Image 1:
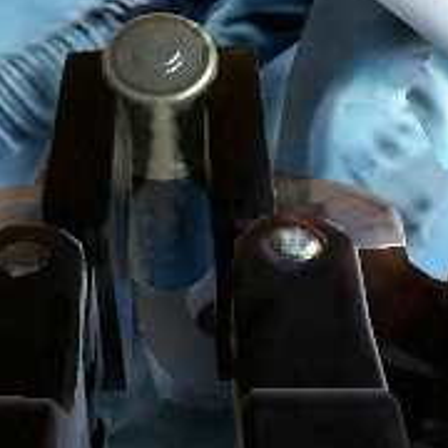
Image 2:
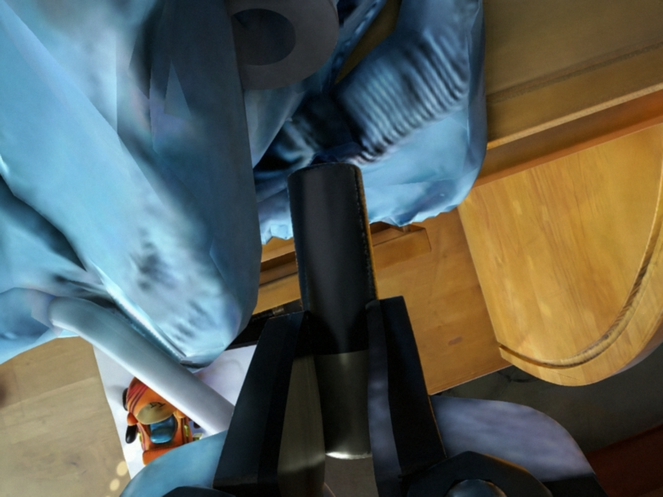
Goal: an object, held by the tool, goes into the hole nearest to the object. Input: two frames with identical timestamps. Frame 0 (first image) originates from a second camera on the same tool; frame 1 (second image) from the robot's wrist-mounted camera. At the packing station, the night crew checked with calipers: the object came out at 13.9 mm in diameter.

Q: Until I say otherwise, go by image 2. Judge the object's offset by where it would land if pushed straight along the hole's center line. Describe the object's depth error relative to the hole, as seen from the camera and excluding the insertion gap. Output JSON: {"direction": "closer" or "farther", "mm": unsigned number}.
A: {"direction": "closer", "mm": 2.6}
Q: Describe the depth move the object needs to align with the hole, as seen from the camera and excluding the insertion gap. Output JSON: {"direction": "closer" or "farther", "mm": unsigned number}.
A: {"direction": "farther", "mm": 2.6}
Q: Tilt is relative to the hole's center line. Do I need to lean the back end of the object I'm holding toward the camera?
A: Yes.
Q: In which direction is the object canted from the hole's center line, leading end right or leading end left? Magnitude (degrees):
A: 1° left
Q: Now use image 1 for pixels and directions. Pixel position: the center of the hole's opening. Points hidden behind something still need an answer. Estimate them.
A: (234, 298)
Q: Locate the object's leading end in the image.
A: (169, 252)
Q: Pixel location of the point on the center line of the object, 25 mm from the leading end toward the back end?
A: (164, 162)
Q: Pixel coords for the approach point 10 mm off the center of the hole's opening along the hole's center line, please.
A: (234, 283)
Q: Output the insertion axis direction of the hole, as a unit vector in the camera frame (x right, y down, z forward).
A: [0.07, 0.48, 0.88]
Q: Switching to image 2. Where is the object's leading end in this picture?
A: (323, 172)
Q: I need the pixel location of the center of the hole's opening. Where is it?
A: (258, 39)
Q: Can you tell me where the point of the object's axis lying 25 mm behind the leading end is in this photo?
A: (341, 308)
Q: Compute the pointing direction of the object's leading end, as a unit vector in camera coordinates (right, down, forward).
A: [-0.13, -0.99, 0.08]
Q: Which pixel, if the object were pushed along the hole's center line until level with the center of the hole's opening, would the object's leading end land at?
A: (304, 26)
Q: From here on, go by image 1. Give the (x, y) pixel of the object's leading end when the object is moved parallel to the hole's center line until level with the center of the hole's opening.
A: (176, 306)
